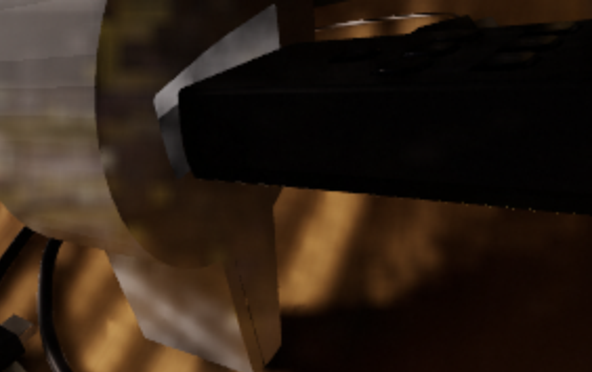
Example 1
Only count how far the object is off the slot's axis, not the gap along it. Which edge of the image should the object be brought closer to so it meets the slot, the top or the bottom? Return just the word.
top
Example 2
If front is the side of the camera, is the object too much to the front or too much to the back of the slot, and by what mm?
Too much to the front, 7.9 mm.
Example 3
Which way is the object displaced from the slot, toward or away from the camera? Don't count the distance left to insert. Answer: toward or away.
toward
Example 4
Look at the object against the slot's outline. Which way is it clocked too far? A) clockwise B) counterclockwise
A
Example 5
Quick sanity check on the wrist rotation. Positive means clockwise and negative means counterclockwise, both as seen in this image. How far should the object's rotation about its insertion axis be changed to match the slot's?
-12°
